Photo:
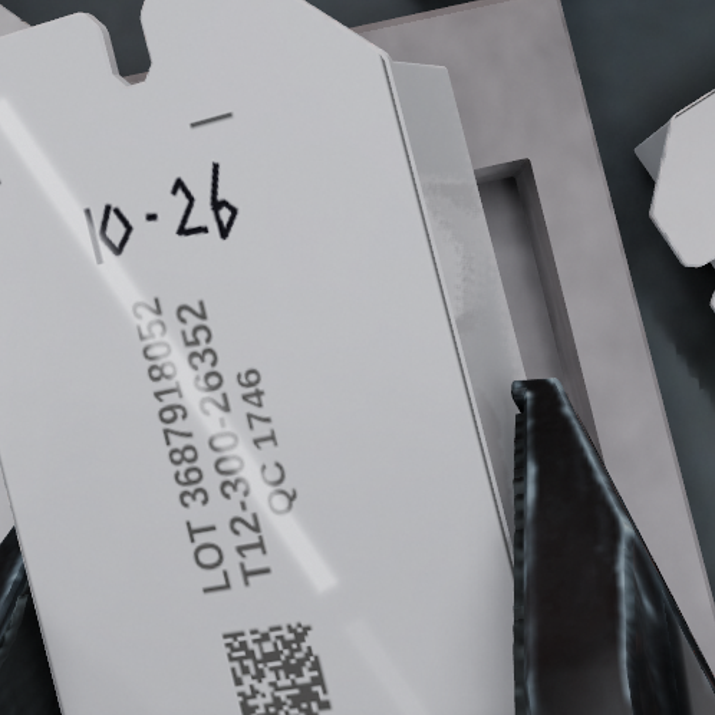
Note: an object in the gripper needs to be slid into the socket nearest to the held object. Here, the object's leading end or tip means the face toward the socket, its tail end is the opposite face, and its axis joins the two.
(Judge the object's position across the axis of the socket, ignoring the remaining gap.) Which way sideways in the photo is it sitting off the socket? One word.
left
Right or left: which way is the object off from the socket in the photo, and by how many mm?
Left, 9.7 mm
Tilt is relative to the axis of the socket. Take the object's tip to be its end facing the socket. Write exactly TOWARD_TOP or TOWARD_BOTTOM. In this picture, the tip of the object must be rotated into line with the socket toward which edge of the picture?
TOWARD_BOTTOM
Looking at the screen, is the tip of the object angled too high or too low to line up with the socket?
Too high
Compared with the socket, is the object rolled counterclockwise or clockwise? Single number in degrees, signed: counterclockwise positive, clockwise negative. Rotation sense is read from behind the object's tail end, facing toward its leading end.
1
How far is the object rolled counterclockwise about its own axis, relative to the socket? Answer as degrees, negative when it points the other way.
1
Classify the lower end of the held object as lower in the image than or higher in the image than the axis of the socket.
Higher
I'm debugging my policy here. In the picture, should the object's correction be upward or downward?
Downward
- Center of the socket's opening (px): [418, 461]
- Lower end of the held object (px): [332, 430]
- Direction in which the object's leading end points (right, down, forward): [0.27, -0.05, 0.96]
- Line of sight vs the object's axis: 22°
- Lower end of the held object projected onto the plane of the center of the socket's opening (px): [339, 417]
